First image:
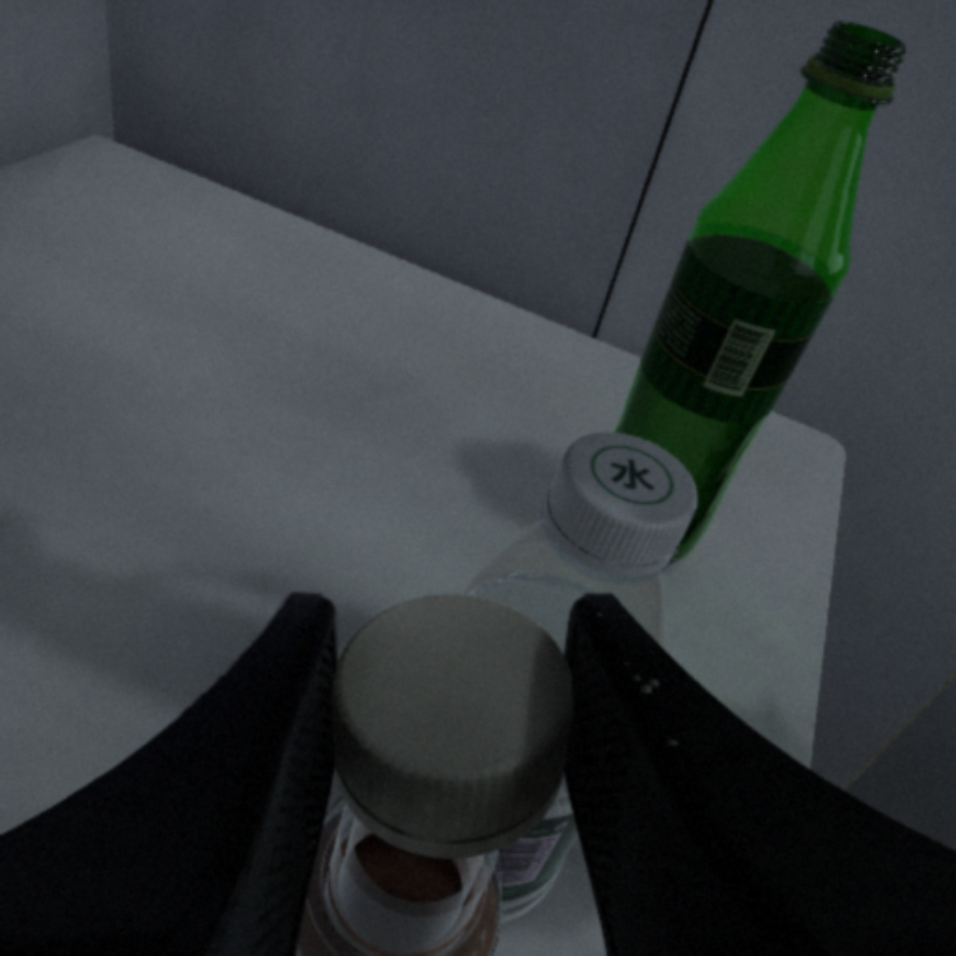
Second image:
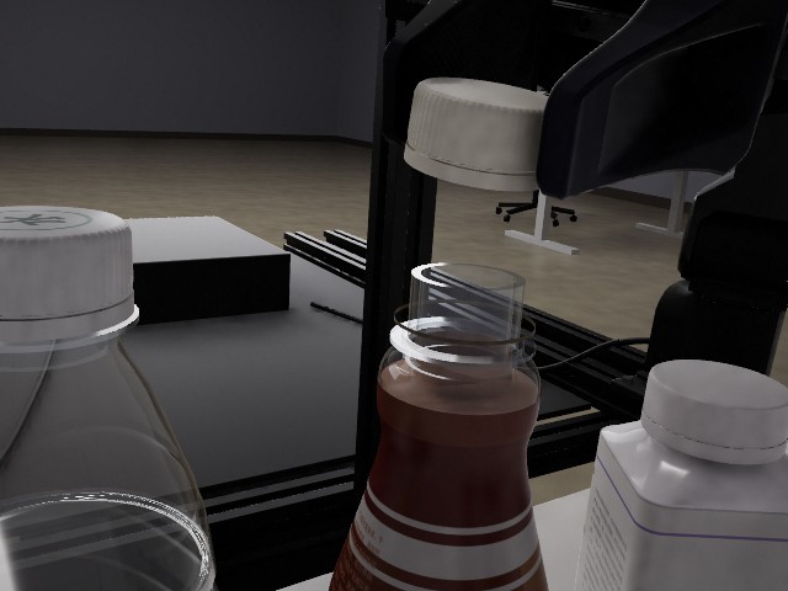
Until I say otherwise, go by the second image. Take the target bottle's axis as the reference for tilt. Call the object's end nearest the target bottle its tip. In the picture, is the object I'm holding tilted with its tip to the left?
Yes

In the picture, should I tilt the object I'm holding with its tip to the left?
No

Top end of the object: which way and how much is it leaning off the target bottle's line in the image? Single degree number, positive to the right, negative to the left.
6°

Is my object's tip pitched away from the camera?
Yes.

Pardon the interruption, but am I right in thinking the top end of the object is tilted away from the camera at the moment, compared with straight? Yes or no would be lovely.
No
